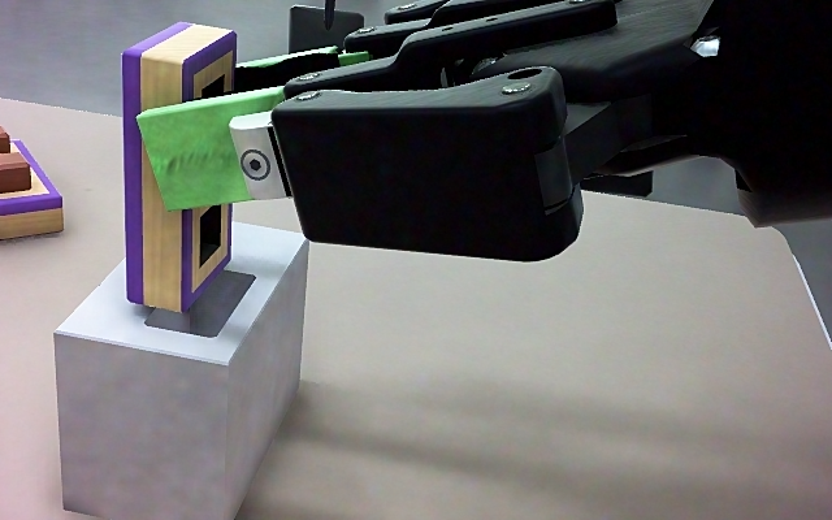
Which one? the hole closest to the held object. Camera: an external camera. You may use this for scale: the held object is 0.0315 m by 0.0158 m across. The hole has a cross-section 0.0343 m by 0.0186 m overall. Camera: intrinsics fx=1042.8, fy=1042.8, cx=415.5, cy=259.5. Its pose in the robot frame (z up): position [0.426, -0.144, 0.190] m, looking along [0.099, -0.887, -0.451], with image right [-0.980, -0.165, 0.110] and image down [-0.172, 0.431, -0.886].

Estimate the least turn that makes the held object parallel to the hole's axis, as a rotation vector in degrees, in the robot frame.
[-1, 0, 0]
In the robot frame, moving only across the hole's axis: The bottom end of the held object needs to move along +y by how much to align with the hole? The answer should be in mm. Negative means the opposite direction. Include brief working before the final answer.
Move right ≈ 5.6 mm, along [-0.94, -0.34, 0.00]
Move to the far side ≈ -4.2 mm, along [0.34, -0.94, 0.00]
y: 5.6 × -0.34 + -4.2 × -0.94 = 2.0 mm
Answer: +2.0
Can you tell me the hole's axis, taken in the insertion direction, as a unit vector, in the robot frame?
[0.00, 0.00, -1.00]
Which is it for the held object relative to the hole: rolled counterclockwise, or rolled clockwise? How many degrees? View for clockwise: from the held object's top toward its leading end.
Clockwise, 3°
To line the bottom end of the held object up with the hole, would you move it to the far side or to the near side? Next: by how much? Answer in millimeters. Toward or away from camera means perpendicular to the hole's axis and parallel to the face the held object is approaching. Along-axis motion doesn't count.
Near side, 4.2 mm
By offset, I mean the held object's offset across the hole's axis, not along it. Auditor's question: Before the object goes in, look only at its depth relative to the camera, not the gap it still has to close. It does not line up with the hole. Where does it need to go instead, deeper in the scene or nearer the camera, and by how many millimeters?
Nearer the camera, 4.2 mm
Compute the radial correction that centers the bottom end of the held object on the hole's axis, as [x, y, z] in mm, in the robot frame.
[-6.7, 2.1, 0.0]
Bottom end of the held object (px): (180, 281)
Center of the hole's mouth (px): (202, 299)
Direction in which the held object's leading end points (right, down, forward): [-0.10, 0.89, 0.44]
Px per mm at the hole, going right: 4.0
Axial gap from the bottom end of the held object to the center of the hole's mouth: 2.7 mm
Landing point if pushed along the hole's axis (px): (180, 290)
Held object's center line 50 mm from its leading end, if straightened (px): (182, 96)
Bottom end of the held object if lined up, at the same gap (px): (203, 290)
